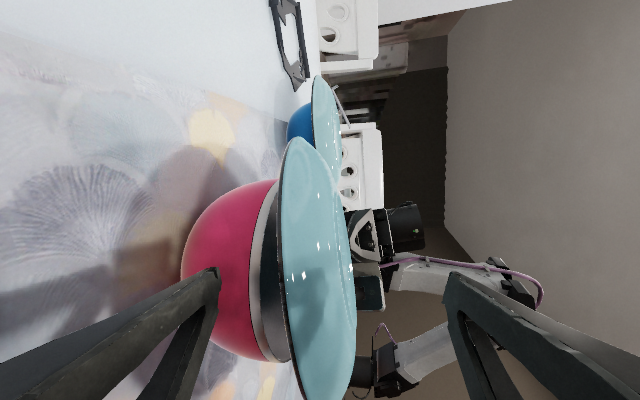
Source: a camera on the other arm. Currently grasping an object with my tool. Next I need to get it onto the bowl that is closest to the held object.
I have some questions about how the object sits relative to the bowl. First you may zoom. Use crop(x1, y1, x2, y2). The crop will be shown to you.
crop(90, 40, 450, 400)
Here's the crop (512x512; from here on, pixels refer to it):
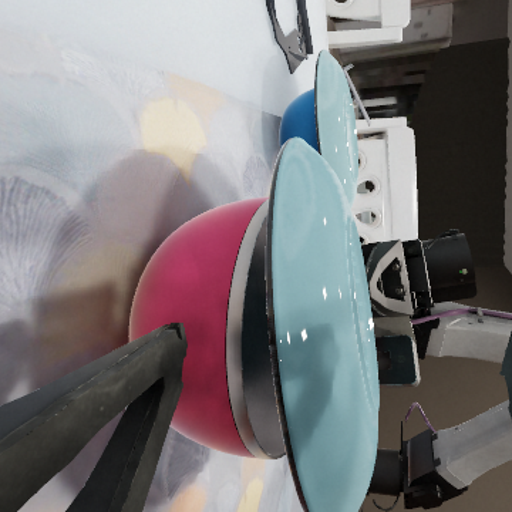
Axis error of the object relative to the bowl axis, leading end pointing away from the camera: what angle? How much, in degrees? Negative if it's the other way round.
-2
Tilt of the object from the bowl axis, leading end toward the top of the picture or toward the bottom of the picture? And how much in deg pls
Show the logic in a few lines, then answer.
Leading end at (325, 311)
20 mm back along its center line: (363, 307)
If it were straight, that would be at (363, 311)
The difference has a component of 4.7 px toward the top of the picture
At about 1.98 px/mm, that's 4.7 / 1.98 = 2.4 mm
Its rear end leans asin(2.4 / 20) = 7° that way, so its leading end points toward the bottom of the picture
So: down, 7°
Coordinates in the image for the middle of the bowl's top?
(295, 315)
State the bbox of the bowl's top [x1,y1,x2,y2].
[239, 196, 322, 460]
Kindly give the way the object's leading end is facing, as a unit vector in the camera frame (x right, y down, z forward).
[-0.98, 0.15, 0.15]
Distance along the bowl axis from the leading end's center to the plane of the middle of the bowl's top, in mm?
13.9 mm
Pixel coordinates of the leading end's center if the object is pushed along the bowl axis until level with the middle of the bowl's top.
(300, 310)
